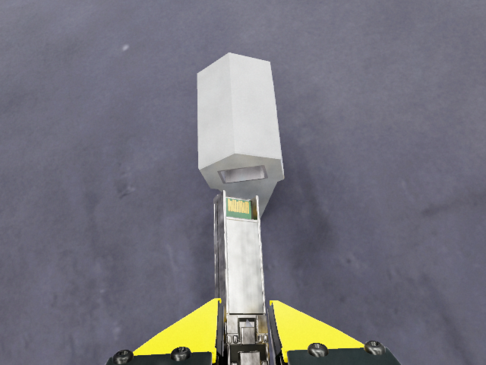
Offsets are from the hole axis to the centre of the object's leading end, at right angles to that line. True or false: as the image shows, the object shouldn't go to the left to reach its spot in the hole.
True
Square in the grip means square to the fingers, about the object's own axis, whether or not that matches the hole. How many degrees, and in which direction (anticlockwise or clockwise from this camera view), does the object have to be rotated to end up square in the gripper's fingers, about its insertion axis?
27°, anticlockwise
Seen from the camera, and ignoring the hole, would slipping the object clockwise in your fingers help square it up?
No
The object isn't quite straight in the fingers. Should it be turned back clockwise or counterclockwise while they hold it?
It should be turned back counterclockwise, 27 degrees.
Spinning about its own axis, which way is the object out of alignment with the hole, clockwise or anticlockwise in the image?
It's out clockwise.
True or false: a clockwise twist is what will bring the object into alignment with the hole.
False
